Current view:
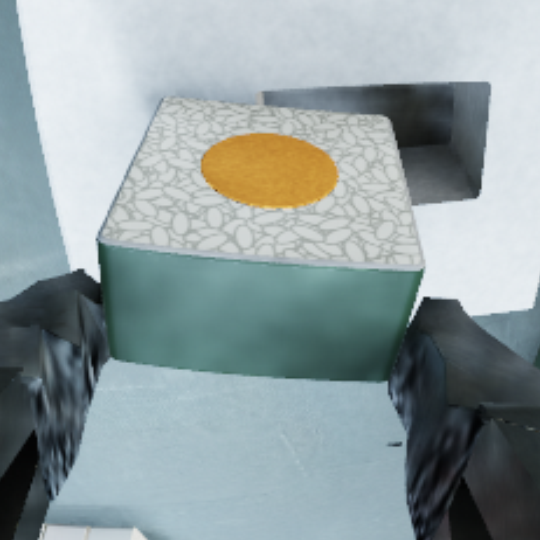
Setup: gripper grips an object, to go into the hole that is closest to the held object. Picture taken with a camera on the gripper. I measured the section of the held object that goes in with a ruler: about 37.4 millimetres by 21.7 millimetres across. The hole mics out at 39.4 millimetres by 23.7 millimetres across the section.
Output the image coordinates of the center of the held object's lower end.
(270, 159)
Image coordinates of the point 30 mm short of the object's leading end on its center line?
(260, 282)
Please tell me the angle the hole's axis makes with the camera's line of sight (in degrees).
28 degrees
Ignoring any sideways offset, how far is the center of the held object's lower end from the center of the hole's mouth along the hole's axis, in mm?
1.1 mm
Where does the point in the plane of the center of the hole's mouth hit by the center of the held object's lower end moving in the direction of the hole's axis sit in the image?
(270, 156)
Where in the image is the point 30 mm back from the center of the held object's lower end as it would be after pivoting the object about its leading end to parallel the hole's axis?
(266, 270)
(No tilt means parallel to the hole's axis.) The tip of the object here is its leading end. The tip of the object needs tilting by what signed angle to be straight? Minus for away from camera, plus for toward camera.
-4°
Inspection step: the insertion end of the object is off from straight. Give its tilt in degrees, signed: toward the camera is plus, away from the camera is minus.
4°
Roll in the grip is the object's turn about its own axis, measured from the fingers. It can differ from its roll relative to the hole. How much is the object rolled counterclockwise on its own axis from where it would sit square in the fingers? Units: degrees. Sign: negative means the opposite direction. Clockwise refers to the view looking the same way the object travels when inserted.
2
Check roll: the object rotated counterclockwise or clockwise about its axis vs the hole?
clockwise
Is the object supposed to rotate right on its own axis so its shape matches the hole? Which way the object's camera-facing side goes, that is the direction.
no
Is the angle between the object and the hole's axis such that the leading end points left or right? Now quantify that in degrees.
right, 2 degrees
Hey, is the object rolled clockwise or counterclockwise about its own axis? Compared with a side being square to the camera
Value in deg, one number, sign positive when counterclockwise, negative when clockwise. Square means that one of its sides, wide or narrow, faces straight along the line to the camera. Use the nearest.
-1
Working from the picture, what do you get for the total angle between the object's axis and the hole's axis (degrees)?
4 degrees
